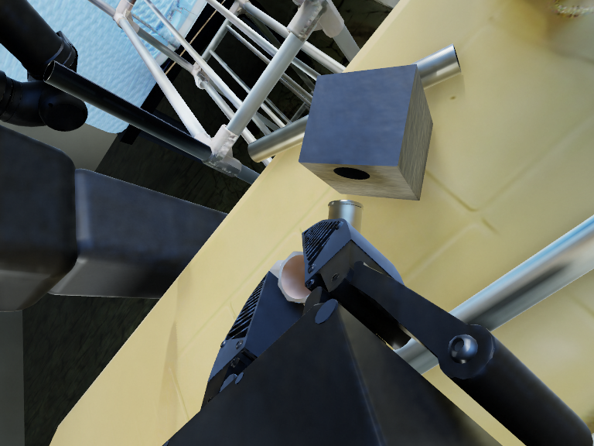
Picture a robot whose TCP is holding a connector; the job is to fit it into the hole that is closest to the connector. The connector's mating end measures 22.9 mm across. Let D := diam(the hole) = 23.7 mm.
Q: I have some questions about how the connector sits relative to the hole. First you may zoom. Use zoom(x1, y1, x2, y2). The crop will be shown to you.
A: zoom(300, 130, 400, 230)
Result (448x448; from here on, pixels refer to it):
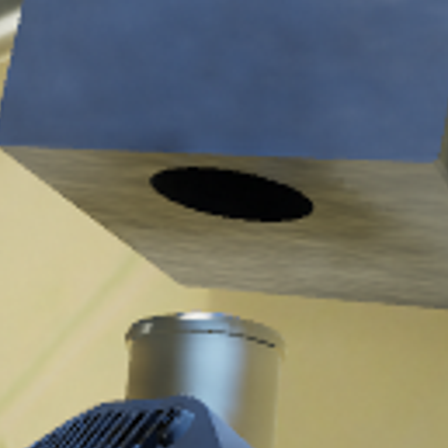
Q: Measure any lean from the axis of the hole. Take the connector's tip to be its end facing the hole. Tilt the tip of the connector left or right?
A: Right
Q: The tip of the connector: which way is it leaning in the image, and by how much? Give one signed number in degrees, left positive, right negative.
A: 6°
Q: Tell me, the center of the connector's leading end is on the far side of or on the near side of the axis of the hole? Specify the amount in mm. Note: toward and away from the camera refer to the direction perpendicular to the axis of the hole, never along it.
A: Near side, 0.7 mm
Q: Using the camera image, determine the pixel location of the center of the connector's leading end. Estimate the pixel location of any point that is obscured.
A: [207, 319]
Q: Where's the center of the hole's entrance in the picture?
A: [231, 195]
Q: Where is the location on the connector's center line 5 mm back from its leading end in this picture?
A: [205, 353]
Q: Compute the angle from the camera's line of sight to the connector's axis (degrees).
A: 73 degrees
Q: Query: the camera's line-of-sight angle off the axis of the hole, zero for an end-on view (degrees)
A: 73 degrees
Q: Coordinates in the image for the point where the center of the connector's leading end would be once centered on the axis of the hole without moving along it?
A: [205, 319]
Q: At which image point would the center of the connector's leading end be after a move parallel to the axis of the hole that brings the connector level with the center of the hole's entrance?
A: [233, 194]
